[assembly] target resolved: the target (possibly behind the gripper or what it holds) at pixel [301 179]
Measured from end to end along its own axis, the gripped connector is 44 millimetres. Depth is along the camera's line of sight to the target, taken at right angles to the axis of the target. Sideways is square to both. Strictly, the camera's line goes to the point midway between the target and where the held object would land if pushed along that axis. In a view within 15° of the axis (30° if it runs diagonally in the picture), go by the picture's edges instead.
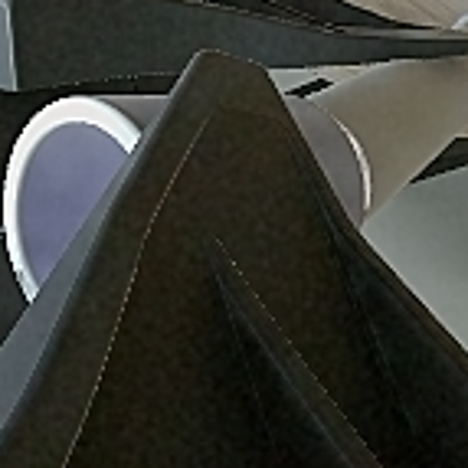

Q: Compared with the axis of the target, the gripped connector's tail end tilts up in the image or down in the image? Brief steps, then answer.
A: Leading end at [279, 191]
30 mm back along its center line: [154, 216]
If it were straight, that would be at [173, 254]
The difference has a component of 42.4 px up in the image
At about 7.24 px/mm, that's 42.4 / 7.24 = 5.9 mm
Its tail end leans asin(5.9 / 30) = 11° that way, so its leading end points down in the image
Answer: Up

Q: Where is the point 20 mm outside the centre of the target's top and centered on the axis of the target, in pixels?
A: [243, 215]

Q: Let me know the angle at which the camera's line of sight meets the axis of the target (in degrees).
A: 32°

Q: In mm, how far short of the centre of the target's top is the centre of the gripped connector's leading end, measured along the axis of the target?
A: 8.3 mm

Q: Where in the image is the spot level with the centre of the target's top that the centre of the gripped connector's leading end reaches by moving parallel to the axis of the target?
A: [301, 177]
